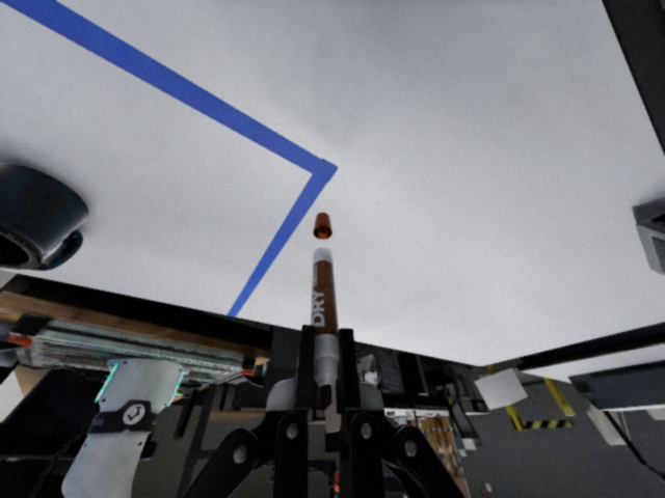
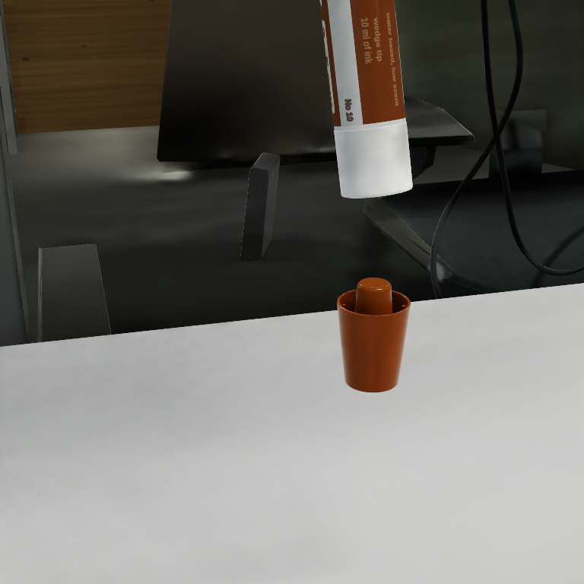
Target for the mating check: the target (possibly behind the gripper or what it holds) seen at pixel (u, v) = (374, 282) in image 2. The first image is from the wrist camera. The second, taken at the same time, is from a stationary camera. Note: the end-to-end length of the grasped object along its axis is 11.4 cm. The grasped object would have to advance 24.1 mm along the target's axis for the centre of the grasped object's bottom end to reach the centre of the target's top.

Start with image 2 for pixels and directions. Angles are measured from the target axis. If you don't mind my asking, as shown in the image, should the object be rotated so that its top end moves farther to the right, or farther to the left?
Its top end should move 7° farther to the right.
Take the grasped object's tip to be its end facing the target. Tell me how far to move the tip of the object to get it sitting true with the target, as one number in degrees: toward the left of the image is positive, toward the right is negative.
7°
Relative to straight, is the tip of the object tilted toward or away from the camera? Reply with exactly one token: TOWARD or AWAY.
TOWARD
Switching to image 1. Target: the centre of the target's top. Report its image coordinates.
(322, 236)
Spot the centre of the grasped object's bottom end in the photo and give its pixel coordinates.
(322, 255)
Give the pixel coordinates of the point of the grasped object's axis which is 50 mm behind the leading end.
(323, 299)
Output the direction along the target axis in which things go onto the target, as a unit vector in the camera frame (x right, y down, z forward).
[-0.03, -0.74, 0.67]
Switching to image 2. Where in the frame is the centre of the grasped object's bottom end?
(376, 192)
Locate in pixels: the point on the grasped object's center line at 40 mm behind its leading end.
(359, 25)
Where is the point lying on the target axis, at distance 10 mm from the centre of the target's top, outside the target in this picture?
(375, 246)
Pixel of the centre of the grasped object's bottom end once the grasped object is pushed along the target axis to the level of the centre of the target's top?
(374, 282)
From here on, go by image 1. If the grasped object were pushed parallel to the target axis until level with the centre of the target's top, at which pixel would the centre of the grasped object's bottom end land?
(322, 236)
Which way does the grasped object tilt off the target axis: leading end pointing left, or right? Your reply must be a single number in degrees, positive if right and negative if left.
-1
